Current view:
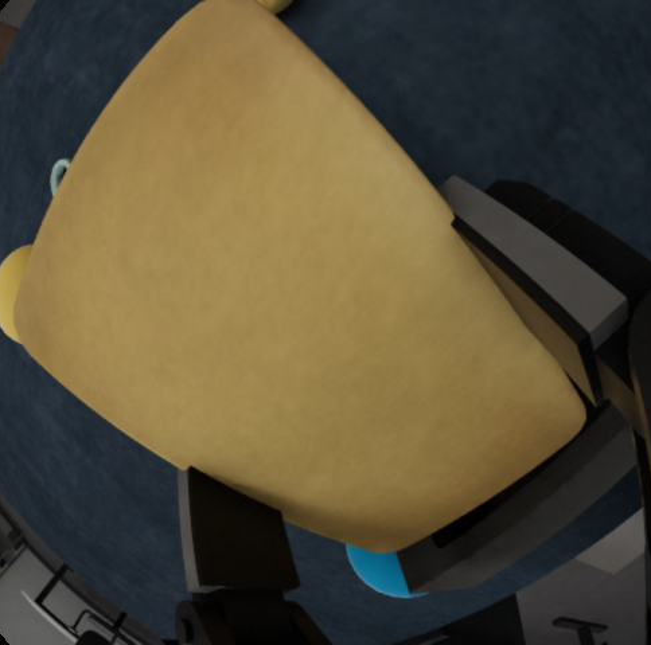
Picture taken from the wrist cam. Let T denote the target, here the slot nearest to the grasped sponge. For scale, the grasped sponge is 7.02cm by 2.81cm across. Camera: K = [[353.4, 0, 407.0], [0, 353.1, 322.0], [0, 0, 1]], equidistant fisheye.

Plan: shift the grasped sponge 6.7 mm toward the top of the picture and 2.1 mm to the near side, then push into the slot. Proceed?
No. Tilt the grasped sponge's rear end 12° toward the bottom of the picture and 3° to the far side, pivoting on its leading end. Then make that move, and slide it straight in.

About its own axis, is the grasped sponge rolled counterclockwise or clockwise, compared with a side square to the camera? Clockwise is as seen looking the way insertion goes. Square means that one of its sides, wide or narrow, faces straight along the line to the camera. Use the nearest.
Clockwise
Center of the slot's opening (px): (498, 451)
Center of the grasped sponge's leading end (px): (469, 465)
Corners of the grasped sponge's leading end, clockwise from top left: (380, 484), (535, 370), (586, 431), (396, 554)
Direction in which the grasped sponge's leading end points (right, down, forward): [0.62, 0.61, 0.49]
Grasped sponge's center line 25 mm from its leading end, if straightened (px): (405, 447)
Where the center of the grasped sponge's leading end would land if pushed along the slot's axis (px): (486, 470)
